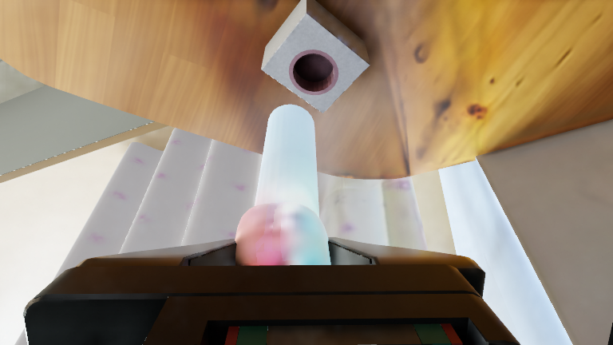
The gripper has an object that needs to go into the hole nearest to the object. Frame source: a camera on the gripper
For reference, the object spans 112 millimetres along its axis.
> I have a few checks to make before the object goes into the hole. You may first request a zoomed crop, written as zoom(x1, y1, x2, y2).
zoom(200, 50, 460, 310)
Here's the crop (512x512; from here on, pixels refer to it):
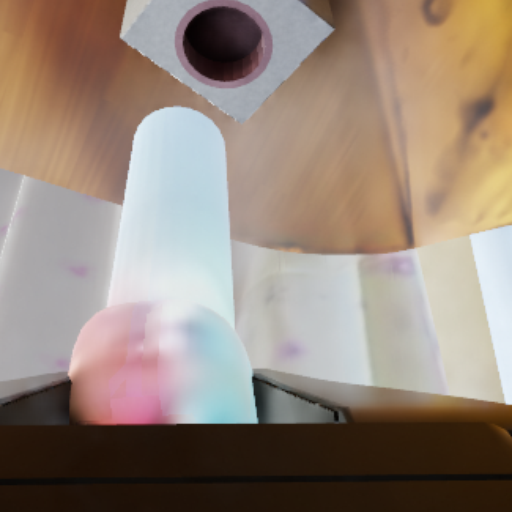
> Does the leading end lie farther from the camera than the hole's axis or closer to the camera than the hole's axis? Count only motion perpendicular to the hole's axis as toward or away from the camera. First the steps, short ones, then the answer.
Leading end at (179, 146), hole at (223, 45)
Gap along the axis ≈ 52.6 mm
Pushed straight in, it lands at (185, 54)
Its miss has a component of 9.9 px farther from the camera
Scale that way ≈ 2.95 px/mm
Offset = 9.9 / 2.95 = 3.4 mm
=> Farther
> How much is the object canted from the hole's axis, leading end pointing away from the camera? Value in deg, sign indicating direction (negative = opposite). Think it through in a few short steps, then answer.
If it were straight, the object would be seen about 33° from end-on
It's seen about 27° from end-on
Its rear end leans 33 - 27 = 6° closer to the camera, so its leading end points farther from the camera
=> 6
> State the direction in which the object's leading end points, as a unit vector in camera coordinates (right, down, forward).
[0.00, -0.55, 0.83]
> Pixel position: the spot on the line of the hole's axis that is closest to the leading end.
(226, 136)
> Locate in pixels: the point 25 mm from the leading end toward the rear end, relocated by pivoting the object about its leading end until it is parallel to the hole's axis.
(176, 204)
